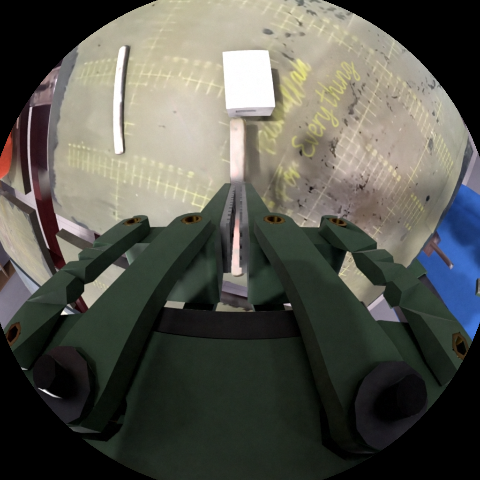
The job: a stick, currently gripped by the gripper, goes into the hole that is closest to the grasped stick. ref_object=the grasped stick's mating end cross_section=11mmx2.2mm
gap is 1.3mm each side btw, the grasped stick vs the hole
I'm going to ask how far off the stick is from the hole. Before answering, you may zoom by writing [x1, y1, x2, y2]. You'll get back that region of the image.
[200, 80, 300, 180]
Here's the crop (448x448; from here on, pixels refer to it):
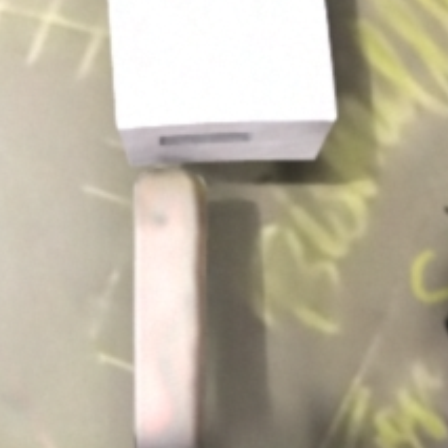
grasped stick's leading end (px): x=170, y=167
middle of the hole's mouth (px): x=206, y=138
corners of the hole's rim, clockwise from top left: x=158, y=136, x=254, y=132, x=252, y=141, x=159, y=146
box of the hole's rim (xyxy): [158, 132, 254, 146]
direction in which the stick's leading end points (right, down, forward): [0.00, -0.92, -0.40]
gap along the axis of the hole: 2.2 mm
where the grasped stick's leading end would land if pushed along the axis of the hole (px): x=169, y=155
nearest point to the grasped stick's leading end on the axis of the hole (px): x=207, y=151
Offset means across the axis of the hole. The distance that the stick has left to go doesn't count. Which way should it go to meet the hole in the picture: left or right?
Right
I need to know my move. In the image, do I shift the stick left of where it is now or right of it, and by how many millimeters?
Right of it, 5.5 mm
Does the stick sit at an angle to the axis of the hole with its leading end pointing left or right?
right
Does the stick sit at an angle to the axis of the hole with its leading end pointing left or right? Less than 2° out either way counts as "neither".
right
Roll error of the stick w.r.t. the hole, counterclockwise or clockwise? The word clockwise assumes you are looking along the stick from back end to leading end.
clockwise
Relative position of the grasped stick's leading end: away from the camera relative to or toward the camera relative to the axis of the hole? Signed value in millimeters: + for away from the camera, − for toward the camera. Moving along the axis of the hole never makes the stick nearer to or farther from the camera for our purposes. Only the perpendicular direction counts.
+7.6
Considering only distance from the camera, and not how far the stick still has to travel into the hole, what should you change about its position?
Move it closer to the camera
